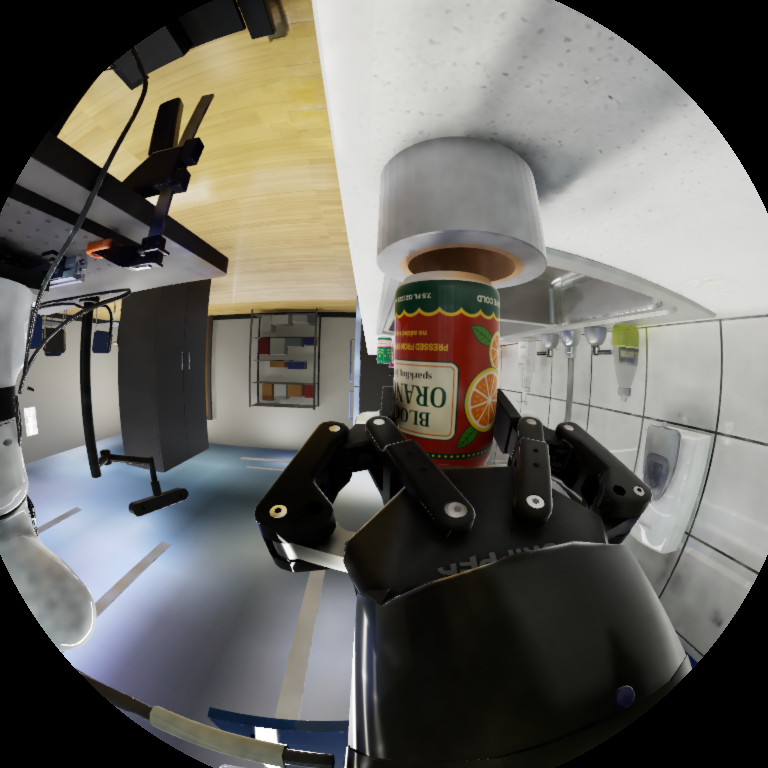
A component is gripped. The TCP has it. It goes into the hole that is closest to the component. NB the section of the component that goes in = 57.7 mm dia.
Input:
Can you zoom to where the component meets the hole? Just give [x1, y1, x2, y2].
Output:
[230, 120, 650, 540]
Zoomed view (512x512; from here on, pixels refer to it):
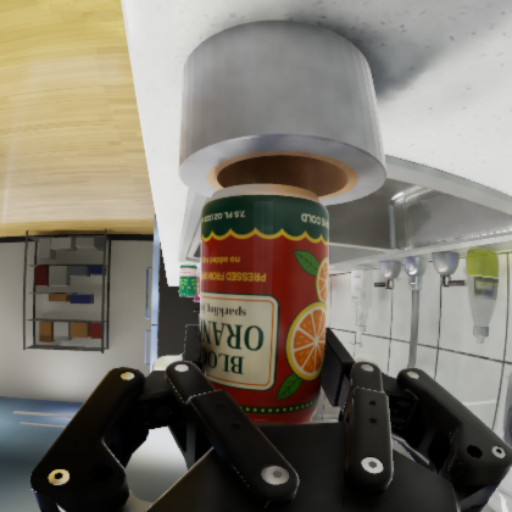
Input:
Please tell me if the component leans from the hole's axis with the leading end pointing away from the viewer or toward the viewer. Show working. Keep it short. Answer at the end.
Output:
If it were straight, the component would be seen about 73° from end-on
It's seen about 77° from end-on
Its tail end leans 77 - 73 = 4° away from the viewer, so its leading end points toward the viewer
Answer: Toward
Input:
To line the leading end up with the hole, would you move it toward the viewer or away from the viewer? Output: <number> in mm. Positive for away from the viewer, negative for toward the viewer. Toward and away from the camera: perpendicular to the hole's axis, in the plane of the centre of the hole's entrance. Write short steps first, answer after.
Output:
Leading end at [264, 196], hole at [282, 181]
Gap along the axis ≈ 10.0 mm
Pushed straight in, it lands at [264, 176]
Its miss has a component of 4.8 px toward the viewer
Scale that way ≈ 0.71 px/mm
Offset = 4.8 / 0.71 = 6.8 mm
Answer: +6.8
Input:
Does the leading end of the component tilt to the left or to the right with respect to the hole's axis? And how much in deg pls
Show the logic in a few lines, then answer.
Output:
Leading end at [264, 196]
50 mm back along its center line: [263, 305]
If it were straight, that would be at [263, 306]
The difference has a component of 0.4 px to the left
At about 2.22 px/mm, that's 0.4 / 2.22 = 0.2 mm
Its tail end leans asin(0.2 / 50) = 0° that way
Answer: 0 degrees
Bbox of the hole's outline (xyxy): [217, 155, 348, 199]
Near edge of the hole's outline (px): [283, 155]
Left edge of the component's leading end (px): [211, 196]
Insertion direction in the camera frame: [0.03, -1.00, -0.06]
